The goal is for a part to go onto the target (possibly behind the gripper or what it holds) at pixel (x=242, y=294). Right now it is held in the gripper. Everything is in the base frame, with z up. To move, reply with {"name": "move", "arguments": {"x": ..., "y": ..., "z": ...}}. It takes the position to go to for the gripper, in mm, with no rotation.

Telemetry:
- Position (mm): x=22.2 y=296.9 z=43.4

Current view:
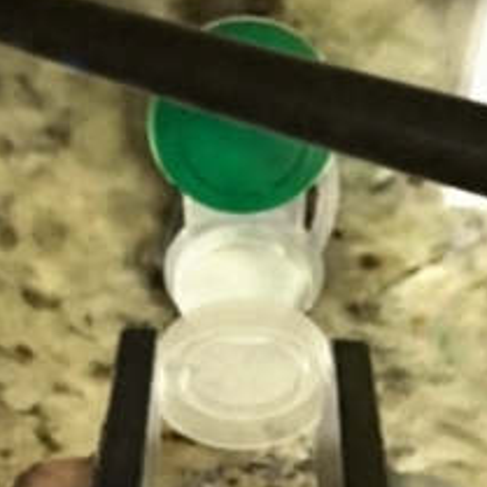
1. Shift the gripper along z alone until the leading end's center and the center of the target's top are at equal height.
{"name": "move", "arguments": {"x": 22.2, "y": 296.9, "z": 24.1}}
